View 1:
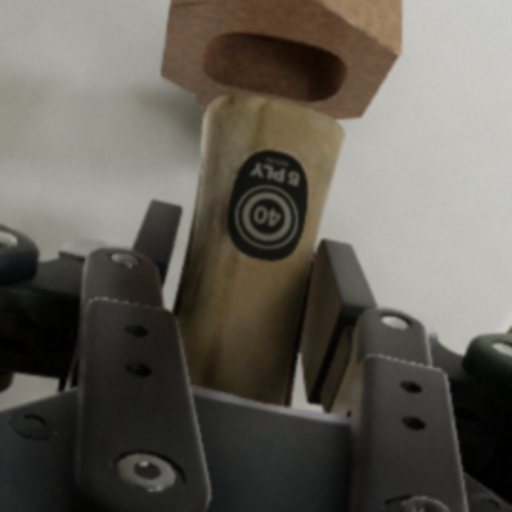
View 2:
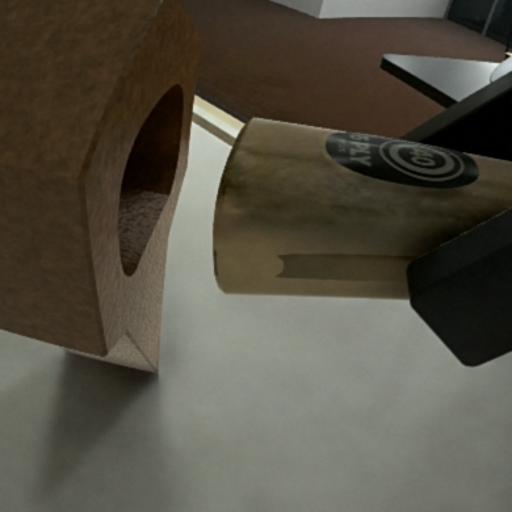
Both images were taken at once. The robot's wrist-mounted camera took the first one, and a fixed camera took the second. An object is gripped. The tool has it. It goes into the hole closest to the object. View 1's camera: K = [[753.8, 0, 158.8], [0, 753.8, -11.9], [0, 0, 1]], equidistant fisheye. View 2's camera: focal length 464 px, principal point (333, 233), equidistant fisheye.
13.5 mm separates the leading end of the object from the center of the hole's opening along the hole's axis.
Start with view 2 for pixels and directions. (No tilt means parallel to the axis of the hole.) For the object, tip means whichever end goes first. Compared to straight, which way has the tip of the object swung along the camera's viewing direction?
Away from the camera
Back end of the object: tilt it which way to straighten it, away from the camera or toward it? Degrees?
Away from the camera, 7°
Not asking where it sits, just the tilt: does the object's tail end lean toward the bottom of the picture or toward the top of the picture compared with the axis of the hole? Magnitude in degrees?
Up, 4°
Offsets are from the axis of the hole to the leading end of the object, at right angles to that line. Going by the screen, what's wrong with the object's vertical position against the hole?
It's low
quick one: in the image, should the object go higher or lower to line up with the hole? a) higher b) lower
a
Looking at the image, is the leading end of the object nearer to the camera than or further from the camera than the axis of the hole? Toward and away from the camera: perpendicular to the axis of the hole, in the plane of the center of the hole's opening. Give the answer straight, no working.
Further
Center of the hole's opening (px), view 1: (273, 67)
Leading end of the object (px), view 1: (274, 126)
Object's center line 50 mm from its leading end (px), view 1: (233, 318)
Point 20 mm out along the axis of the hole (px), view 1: (263, 139)
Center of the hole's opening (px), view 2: (155, 170)
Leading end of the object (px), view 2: (231, 197)
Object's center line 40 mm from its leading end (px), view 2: (452, 225)
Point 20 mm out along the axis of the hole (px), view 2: (269, 192)
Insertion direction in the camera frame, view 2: [-0.97, -0.19, -0.16]
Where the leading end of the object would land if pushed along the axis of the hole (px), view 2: (159, 183)
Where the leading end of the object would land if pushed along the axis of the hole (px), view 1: (281, 79)
